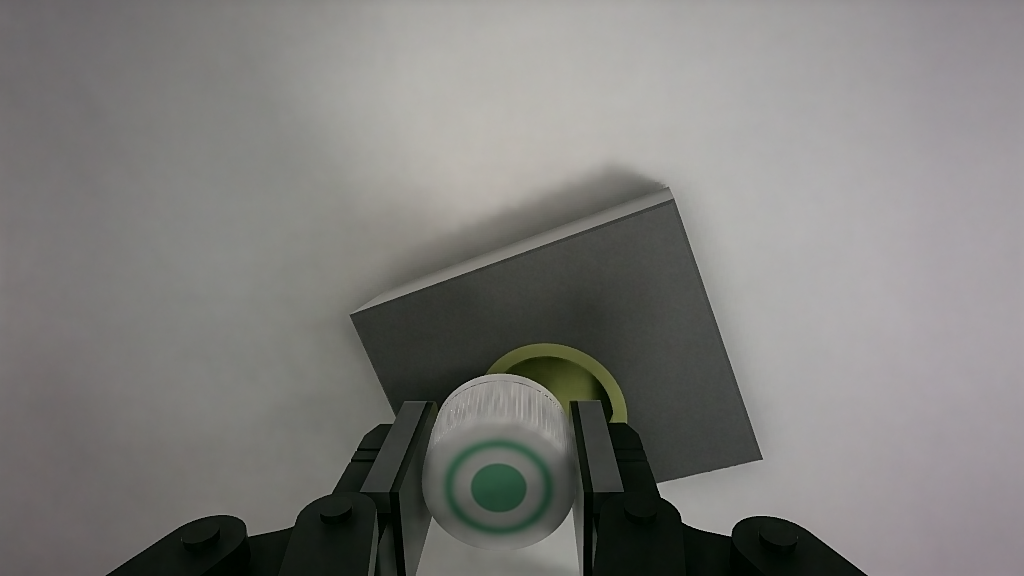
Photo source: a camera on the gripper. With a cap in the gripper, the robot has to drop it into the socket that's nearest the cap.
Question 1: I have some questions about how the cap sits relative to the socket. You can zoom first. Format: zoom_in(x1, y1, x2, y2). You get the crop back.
zoom_in(350, 210, 660, 520)
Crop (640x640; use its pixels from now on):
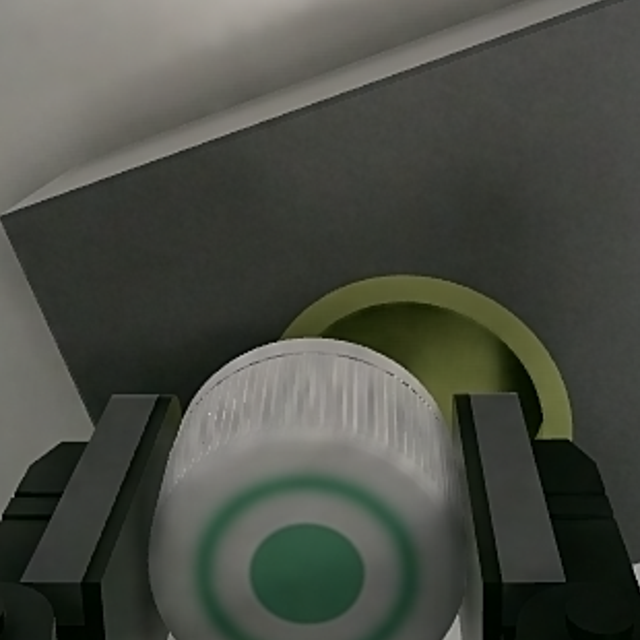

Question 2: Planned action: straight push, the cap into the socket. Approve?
Not yet. Tilt the cap's back end 10° to the left, pivoting on its leading end. Shift the cap 8.9 mm to the right and 2.7 mm further from the camera. Then slide it straight in.
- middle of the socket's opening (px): [412, 424]
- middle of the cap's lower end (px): [314, 464]
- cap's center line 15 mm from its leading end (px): [308, 546]
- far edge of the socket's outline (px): [371, 530]
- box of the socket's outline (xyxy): [286, 302, 543, 540]
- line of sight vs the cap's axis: 30°
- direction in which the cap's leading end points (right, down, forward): [0.02, -0.29, 0.96]
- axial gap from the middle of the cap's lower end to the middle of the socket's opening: 21.7 mm
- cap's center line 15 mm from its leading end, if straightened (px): [280, 540]
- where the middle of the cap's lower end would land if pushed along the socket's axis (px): [351, 379]
